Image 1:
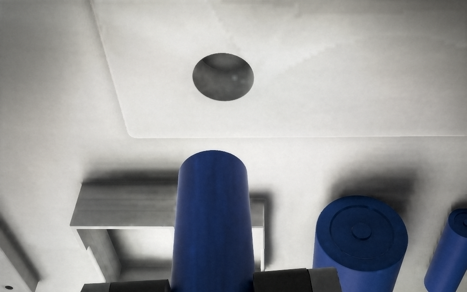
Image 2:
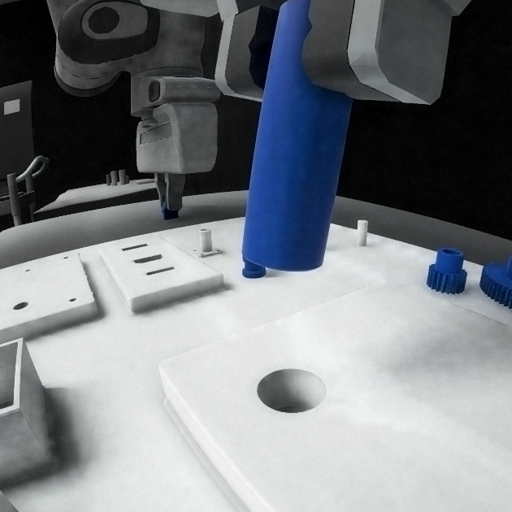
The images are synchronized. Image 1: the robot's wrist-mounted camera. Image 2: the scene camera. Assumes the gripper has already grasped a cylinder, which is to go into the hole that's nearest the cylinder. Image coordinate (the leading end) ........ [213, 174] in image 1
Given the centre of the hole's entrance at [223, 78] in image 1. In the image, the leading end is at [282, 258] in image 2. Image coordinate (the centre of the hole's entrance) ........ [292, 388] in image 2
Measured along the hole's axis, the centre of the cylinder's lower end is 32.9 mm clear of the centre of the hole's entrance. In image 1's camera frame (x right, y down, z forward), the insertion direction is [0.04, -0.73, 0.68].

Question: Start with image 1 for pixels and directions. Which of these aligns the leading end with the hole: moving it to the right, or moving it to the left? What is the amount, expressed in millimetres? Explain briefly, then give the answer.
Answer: Leading end at [213, 174], hole at [223, 78]
Gap along the axis ≈ 32.9 mm
Pushed straight in, it lands at [220, 83]
Its miss has a component of 2.1 px to the left
Scale that way ≈ 3.61 px/mm
Offset = 2.1 / 3.61 = 0.6 mm
Final answer: Right, 0.6 mm

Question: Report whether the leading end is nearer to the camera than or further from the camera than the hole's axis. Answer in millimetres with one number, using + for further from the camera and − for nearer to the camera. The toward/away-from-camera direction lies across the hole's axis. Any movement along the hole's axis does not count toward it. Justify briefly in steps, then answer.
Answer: Image 1: leading end at [213, 174], hole at [223, 78]
Image 2: leading end at [282, 258], hole at [292, 388]
Let g be the gap along the axis, d the offset away from image 1's camera, and s the offset to the right in image 1
s ≈ -0.6 mm
In image 1 it looks 22.6 mm out along the axis: 0.64 g + 0.77 d = 22.6
In image 2 it looks 25.0 mm out along the axis: 0.77 g - 0.33 d - 0.54 s = 25.0
Solving: g = 32.9 mm, d = 2.0 mm
Final answer: 2.0

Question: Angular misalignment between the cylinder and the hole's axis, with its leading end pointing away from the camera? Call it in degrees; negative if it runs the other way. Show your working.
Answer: If it were straight, the cylinder would be seen about 51° from end-on
It's seen about 43° from end-on
Its rear end leans 51 - 43 = 8° nearer to the camera, so its leading end points further from the camera
Final answer: 8
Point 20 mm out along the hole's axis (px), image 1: [219, 129]
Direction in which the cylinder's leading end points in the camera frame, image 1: [-0.03, -0.64, 0.77]
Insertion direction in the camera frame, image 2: [-0.02, 0.92, 0.40]
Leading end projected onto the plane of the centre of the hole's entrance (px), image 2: [283, 390]
